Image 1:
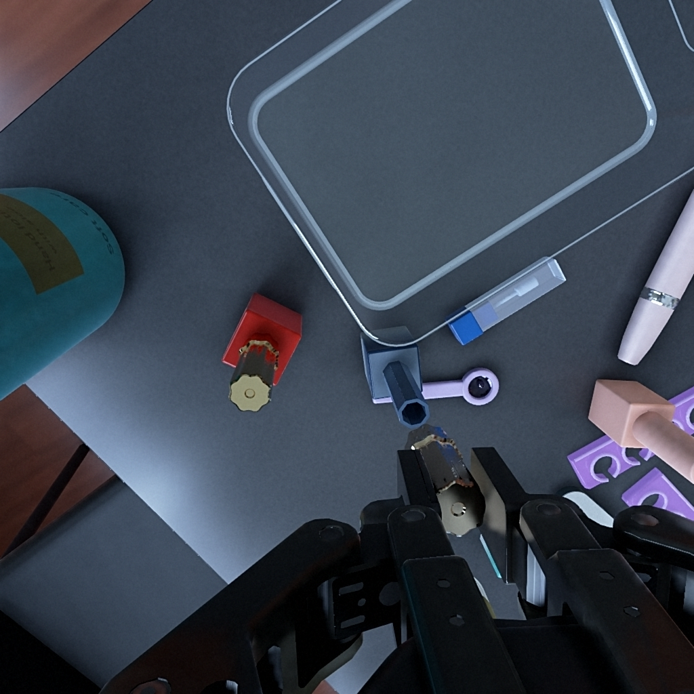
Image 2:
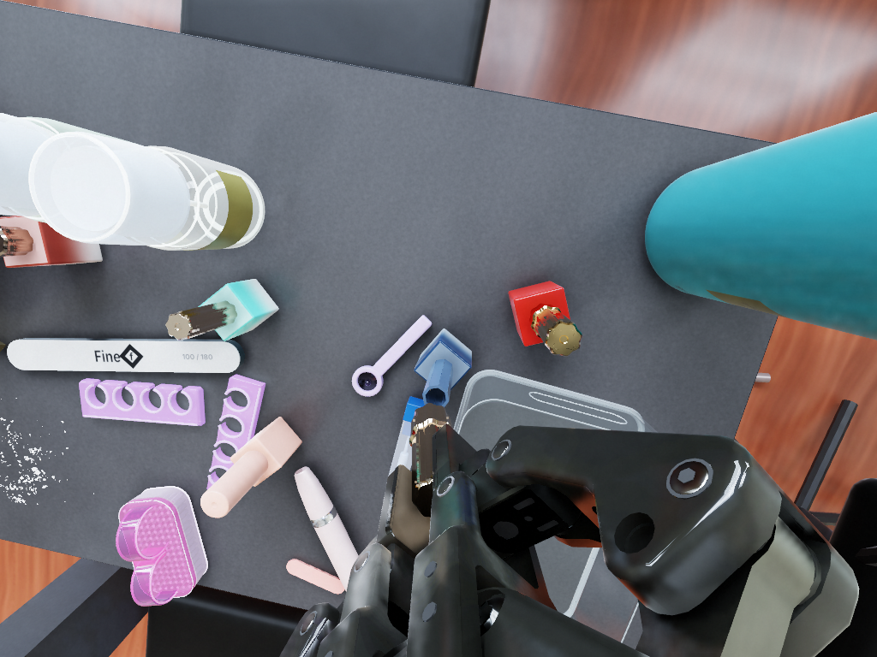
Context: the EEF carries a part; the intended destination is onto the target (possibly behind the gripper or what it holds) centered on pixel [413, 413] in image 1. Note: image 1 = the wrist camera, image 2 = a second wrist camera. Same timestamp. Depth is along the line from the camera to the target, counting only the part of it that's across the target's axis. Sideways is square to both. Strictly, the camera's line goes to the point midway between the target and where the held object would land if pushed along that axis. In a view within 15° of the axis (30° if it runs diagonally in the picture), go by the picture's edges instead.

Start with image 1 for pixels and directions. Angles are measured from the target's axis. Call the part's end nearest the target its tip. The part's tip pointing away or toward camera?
away
